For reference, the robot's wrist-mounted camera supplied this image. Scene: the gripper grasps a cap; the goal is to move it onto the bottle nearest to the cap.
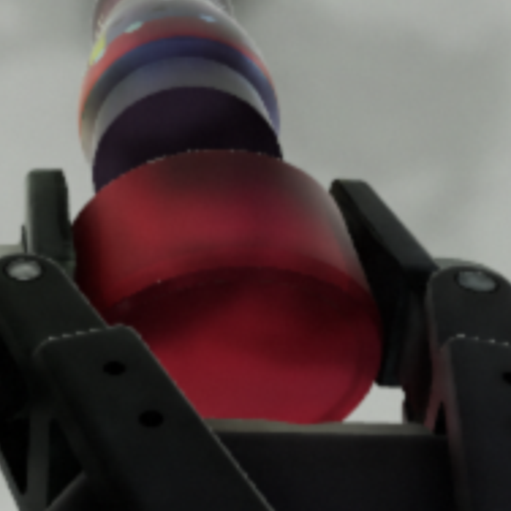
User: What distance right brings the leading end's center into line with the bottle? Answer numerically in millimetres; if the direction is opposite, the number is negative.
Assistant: 0.1
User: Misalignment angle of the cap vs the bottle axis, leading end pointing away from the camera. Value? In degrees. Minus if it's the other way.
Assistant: -11
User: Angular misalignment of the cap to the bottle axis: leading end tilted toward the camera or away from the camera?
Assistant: Toward
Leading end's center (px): (201, 258)
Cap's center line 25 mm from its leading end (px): (219, 366)
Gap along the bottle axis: 34.6 mm
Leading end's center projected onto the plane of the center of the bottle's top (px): (186, 172)
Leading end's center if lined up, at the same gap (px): (201, 260)
